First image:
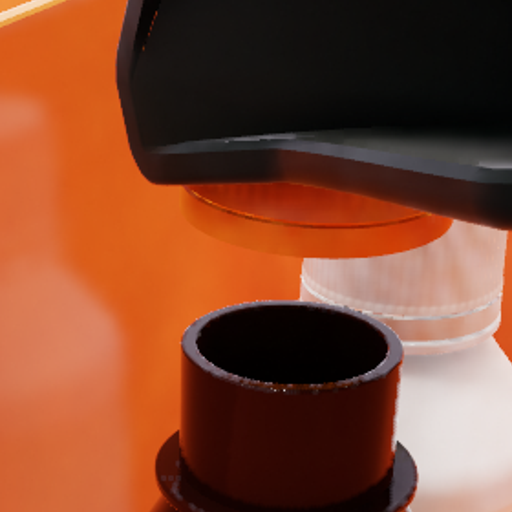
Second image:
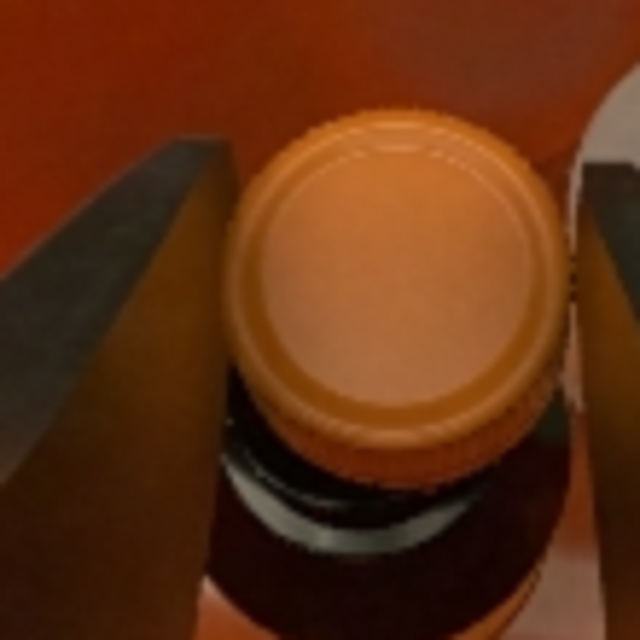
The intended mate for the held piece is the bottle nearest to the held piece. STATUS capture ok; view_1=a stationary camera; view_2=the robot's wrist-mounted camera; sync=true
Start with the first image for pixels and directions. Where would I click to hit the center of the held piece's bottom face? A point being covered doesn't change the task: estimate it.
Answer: [315, 209]
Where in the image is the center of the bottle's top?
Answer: [292, 342]
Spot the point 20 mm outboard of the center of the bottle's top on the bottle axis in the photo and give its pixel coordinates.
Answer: [300, 161]
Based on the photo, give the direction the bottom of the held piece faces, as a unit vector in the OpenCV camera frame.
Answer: [-0.03, 0.88, 0.48]
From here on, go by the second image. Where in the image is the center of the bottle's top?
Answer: [351, 382]
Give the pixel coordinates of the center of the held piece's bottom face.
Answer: [403, 318]
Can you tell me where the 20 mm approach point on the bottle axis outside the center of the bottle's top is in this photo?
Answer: [337, 334]
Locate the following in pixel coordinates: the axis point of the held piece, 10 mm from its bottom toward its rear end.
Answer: [398, 292]
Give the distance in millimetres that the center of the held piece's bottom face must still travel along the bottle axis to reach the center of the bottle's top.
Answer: 13.1 mm
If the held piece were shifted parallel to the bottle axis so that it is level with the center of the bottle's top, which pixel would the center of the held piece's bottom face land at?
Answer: [407, 351]
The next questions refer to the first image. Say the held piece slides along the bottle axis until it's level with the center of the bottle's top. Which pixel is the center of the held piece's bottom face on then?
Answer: [309, 321]
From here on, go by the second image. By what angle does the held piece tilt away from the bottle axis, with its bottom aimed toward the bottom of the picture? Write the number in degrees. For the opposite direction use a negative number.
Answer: -1
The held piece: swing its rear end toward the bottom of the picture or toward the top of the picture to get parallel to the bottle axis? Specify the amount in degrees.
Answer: 1 degree up
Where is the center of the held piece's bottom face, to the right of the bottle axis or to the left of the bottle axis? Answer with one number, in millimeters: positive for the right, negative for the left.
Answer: 5.2
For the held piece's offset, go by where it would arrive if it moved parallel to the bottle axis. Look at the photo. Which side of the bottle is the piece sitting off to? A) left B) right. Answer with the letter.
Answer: B
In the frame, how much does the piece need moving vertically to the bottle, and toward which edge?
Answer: 3.0 mm, toward the bottom edge
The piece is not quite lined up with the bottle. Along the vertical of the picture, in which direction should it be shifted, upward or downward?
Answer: Downward
